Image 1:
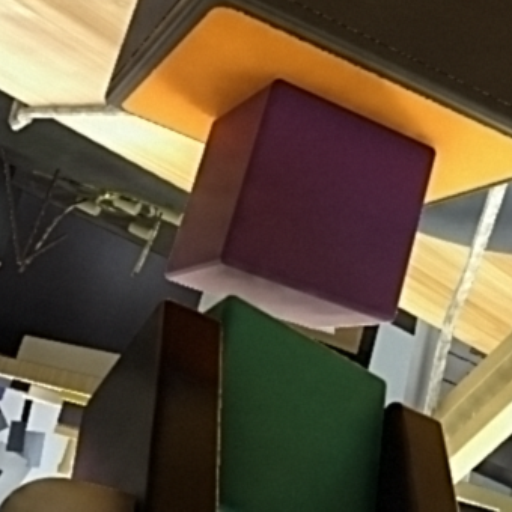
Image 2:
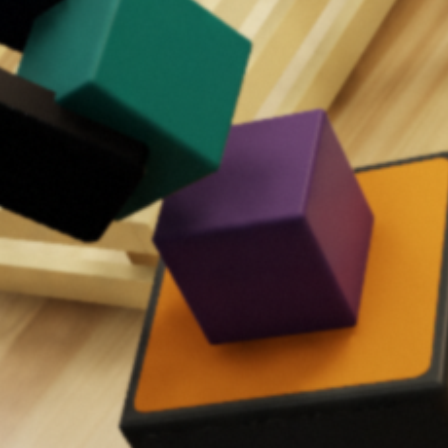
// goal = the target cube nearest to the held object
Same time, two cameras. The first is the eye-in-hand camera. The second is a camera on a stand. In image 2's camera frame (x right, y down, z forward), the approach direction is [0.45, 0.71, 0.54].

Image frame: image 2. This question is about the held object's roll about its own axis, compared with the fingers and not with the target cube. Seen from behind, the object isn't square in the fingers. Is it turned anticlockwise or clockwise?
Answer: clockwise

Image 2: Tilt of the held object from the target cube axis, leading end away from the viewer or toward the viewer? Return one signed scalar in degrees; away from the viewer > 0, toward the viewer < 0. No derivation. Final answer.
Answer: -8

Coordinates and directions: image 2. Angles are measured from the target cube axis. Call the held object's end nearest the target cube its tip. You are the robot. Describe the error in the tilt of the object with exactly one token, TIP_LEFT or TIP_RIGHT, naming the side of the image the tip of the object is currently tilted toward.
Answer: TIP_RIGHT

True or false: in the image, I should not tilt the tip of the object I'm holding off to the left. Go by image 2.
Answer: False

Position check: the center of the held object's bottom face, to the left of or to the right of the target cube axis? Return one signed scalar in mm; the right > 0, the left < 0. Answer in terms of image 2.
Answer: -4.4

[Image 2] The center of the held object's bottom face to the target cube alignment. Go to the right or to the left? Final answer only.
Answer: right

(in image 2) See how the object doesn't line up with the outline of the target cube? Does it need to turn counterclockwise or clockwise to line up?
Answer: counterclockwise

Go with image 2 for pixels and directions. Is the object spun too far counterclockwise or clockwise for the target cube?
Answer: Clockwise

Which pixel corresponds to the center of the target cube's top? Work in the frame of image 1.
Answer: (273, 300)

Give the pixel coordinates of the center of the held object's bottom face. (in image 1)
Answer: (253, 372)

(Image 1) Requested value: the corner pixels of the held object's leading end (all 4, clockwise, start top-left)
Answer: (120, 365), (231, 288), (390, 379), (271, 439)

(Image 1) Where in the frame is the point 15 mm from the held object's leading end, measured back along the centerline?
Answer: (232, 478)

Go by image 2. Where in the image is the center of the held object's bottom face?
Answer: (185, 134)

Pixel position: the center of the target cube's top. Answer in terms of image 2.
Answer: (237, 172)

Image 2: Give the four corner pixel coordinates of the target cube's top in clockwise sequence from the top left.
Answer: (177, 132), (325, 104), (303, 216), (147, 241)

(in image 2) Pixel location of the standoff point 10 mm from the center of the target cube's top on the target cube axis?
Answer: (213, 125)

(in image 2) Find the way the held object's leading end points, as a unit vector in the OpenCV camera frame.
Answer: [0.80, 0.51, 0.32]

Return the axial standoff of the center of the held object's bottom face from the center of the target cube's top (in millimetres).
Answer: 10.5 mm

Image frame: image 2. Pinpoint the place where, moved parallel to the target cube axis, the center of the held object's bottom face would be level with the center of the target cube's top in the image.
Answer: (210, 183)

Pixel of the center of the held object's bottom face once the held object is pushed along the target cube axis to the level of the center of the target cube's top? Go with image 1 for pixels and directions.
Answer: (275, 295)

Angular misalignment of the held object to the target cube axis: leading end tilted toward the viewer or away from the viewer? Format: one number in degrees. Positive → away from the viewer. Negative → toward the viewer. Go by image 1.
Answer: 26

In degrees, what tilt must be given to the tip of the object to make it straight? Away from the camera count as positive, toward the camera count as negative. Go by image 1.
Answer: -26°

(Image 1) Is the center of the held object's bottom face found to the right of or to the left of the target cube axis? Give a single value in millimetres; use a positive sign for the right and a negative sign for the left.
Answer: 0.1
